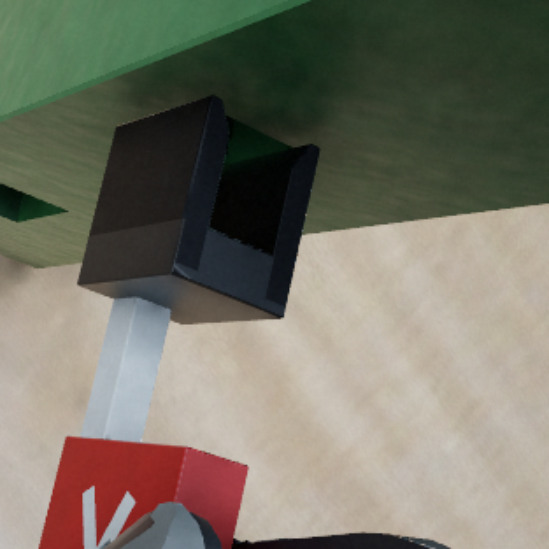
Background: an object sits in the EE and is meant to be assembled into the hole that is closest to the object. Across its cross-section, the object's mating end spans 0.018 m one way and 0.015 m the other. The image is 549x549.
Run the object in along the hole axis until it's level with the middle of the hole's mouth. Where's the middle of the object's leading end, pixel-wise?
[220, 118]
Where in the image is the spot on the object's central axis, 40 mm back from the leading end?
[131, 495]
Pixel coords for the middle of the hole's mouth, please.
[211, 145]
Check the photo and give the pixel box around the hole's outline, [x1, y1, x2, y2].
[113, 104, 317, 180]
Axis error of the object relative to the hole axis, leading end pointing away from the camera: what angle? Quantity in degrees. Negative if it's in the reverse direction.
+1
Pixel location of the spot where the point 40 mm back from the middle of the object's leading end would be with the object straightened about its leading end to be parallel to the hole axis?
[122, 493]
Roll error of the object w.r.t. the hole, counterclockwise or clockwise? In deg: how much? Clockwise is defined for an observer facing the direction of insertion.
clockwise, 2°
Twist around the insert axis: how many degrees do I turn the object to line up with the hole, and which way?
2°, counterclockwise
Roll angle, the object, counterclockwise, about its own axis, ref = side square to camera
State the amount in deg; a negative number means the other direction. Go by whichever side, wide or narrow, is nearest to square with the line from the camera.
-34
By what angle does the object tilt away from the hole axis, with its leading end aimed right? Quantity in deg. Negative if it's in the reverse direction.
-1
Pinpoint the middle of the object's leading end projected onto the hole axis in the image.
[207, 161]
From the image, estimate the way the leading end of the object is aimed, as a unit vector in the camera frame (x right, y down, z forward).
[0.24, -0.96, 0.17]
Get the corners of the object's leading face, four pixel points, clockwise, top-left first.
[115, 125], [212, 92], [322, 147], [218, 172]
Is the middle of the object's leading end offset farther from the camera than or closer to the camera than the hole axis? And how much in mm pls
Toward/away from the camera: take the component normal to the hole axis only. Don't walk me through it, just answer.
closer, 9.3 mm
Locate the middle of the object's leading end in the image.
[215, 136]
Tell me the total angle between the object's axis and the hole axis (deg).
2°
